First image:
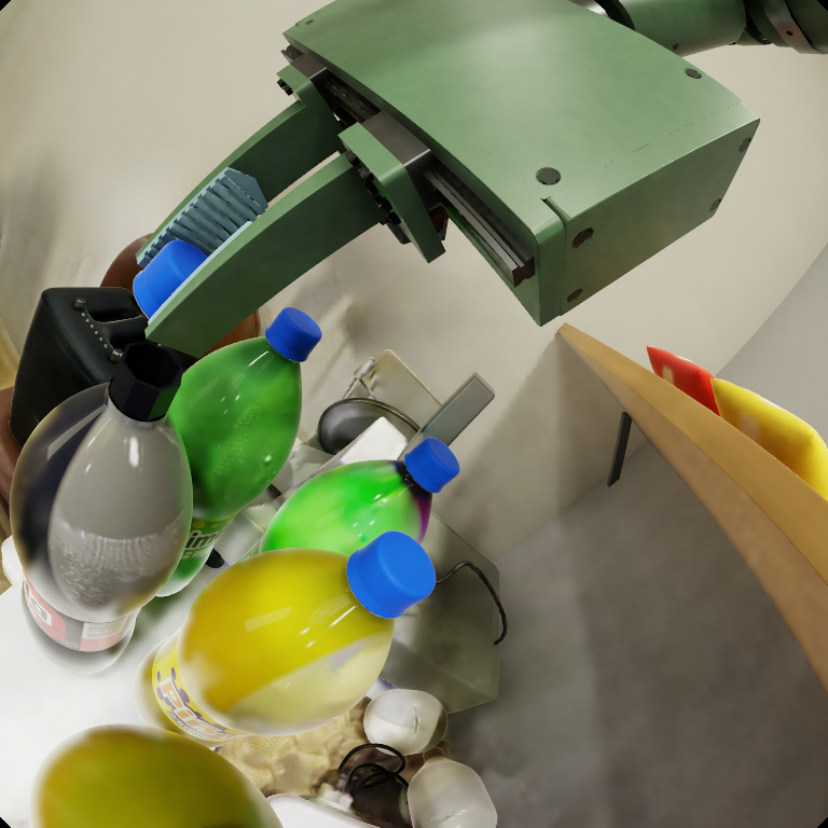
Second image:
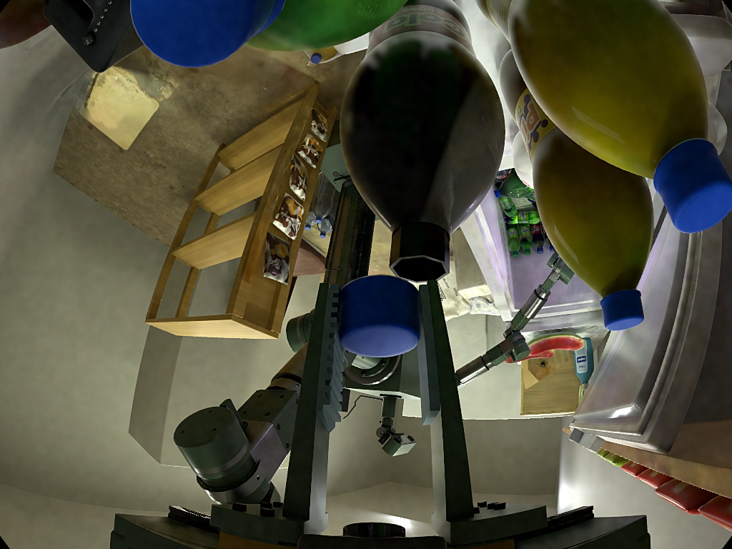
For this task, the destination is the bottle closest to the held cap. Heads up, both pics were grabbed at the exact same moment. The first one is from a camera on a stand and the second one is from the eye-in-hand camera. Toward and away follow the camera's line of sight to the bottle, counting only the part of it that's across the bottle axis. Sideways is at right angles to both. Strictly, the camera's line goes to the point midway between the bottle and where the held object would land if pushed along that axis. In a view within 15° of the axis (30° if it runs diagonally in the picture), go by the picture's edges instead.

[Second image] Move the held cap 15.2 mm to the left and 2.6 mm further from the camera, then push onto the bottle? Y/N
No. That move goes the wrong way. Tilt the held cap's tail end 6.6° to the left and 12.0° further from the camera, pivoting on its leading end. Shift the held cap 15.2 mm to the right and 2.6 mm further from the camera. Then push it straight on.
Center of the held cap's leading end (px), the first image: (167, 304)
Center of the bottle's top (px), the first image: (152, 364)
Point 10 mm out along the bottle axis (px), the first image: (163, 342)
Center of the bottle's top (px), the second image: (419, 270)
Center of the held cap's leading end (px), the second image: (379, 299)
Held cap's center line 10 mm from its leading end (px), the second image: (379, 322)
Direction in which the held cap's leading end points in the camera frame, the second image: [0.01, -0.79, 0.62]
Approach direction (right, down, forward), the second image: [0.12, -0.89, 0.43]
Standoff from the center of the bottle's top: 15.5 mm
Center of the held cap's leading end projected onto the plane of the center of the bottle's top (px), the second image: (382, 264)
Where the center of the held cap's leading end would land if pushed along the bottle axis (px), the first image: (151, 336)
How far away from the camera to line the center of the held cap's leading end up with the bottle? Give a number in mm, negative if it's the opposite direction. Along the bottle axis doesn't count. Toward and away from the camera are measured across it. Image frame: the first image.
-14.6
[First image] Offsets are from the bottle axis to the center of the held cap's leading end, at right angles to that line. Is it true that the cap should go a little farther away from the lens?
No
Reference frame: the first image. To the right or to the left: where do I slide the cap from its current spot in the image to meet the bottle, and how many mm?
To the right, 5.0 mm
